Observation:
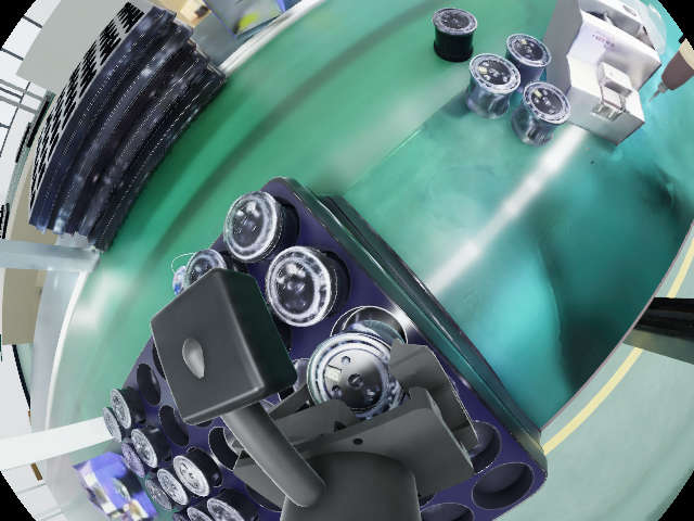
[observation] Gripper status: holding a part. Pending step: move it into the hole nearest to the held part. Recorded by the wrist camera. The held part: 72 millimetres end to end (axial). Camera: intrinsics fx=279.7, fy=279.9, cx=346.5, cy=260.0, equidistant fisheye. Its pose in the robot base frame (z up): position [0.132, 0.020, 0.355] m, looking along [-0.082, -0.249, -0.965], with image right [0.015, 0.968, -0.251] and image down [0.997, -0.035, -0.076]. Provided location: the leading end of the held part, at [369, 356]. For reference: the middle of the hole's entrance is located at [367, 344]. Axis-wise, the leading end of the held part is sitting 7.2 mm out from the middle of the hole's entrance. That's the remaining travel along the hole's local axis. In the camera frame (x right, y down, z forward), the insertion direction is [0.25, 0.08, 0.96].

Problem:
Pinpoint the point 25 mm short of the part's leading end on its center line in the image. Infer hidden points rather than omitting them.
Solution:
[365, 363]

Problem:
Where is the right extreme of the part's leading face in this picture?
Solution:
[407, 357]

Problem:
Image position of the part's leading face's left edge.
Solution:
[333, 354]

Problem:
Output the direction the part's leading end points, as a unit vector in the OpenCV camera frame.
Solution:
[0.22, 0.09, 0.97]

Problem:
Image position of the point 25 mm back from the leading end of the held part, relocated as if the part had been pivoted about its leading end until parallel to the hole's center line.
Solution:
[364, 364]

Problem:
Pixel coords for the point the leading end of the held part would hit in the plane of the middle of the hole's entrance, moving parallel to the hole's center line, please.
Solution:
[370, 354]

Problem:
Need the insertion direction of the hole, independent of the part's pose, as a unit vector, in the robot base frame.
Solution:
[0.00, 0.00, -1.00]

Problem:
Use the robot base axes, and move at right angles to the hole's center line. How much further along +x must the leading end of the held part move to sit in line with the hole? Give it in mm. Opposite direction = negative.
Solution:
-10

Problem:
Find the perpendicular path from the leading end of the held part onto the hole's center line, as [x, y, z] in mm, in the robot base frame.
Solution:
[-10.1, -3.4, 0.0]

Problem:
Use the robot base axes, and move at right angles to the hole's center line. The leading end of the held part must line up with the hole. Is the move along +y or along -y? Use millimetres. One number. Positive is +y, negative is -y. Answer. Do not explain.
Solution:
-3

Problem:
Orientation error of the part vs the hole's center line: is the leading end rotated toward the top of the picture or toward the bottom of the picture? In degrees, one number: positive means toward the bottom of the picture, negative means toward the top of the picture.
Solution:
+1

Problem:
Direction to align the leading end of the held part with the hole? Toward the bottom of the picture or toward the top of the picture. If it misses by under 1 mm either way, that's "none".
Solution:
up

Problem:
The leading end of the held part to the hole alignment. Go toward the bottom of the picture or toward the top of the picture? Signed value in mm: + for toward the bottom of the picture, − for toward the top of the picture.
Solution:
-10
